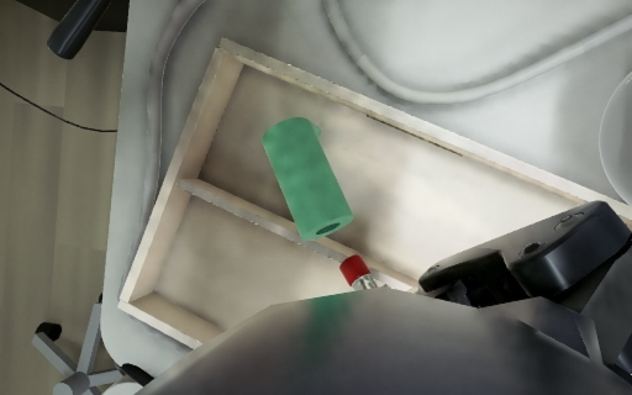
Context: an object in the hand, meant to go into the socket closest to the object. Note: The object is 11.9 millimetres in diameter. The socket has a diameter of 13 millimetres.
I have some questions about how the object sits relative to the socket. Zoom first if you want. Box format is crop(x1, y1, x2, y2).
crop(270, 200, 400, 330)
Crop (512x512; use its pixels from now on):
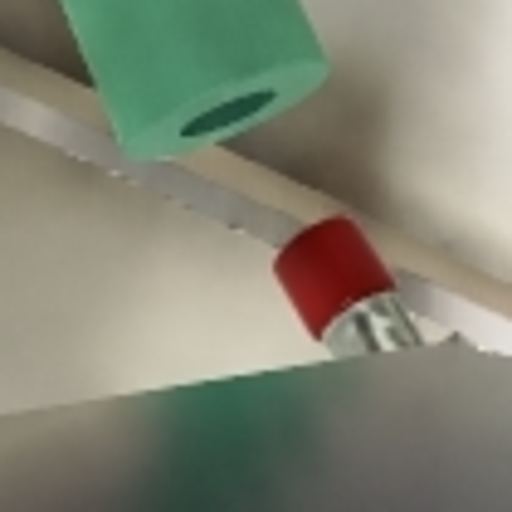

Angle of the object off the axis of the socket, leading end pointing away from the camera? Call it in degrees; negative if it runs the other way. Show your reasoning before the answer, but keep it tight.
If it were straight, the object would be seen about 83° from end-on
It's seen about 69° from end-on
Its rear end leans 83 - 69 = 14° nearer to the camera, so its leading end points further from the camera
Answer: 14

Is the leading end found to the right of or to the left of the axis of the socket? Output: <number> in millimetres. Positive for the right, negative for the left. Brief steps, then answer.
Leading end at (308, 237), socket at (228, 113)
Gap along the axis ≈ 17.6 mm
Pushed straight in, it lands at (249, 105)
Its miss has a component of 22.7 px to the right
Scale that way ≈ 8.1 px/mm
Offset = 22.7 / 8.1 = 2.8 mm
Answer: 2.8
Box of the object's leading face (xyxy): [266, 206, 349, 266]
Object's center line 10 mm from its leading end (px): (351, 305)
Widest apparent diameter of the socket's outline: 106 px
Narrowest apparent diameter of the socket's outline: 22 px
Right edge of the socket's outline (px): (277, 92)
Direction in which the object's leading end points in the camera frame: [-0.47, -0.72, 0.52]
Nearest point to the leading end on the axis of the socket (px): (286, 246)
